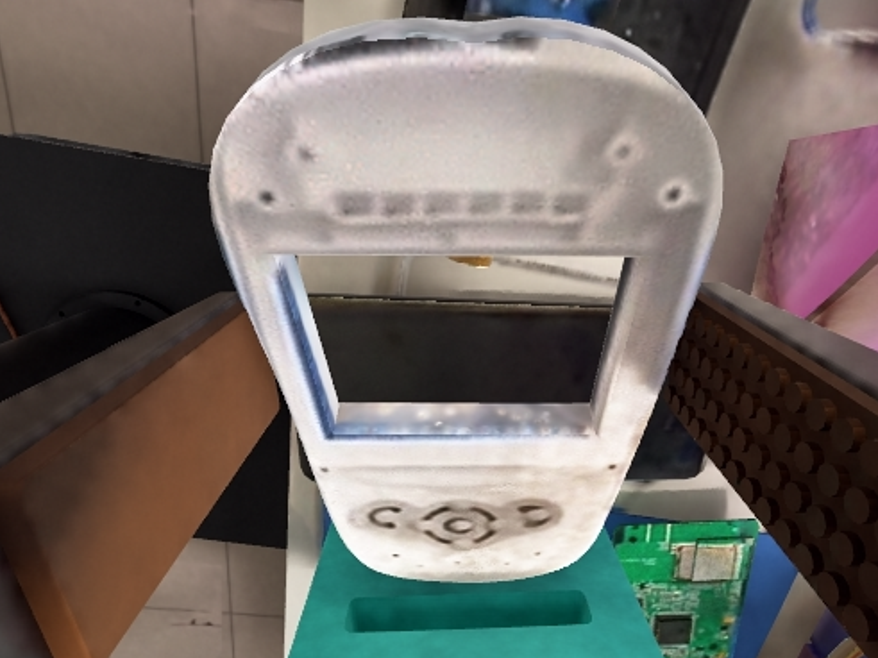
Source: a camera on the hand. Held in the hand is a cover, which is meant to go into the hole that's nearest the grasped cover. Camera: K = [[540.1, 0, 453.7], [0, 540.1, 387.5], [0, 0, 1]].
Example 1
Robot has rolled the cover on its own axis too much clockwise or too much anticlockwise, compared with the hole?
clockwise
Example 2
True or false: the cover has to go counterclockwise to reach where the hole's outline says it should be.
True.
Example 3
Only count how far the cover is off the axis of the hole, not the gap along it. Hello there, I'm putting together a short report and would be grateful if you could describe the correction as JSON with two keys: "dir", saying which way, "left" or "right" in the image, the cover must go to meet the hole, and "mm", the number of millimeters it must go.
{"dir": "left", "mm": 0.9}
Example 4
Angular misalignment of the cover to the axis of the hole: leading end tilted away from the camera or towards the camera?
Away
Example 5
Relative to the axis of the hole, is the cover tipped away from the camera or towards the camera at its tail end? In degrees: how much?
Towards, 24°
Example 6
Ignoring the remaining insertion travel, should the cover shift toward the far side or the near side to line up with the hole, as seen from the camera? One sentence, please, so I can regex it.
It should shift toward the near side.
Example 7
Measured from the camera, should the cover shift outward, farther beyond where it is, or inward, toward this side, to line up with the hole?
Inward
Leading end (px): [470, 567]
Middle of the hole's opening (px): [467, 610]
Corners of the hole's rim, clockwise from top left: [350, 597], [583, 589], [594, 624], [342, 633]
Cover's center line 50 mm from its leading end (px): [470, 463]
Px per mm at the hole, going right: 3.6
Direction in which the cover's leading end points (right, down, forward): [0.02, 0.69, 0.72]
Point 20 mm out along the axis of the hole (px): [466, 552]
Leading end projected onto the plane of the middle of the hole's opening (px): [470, 593]
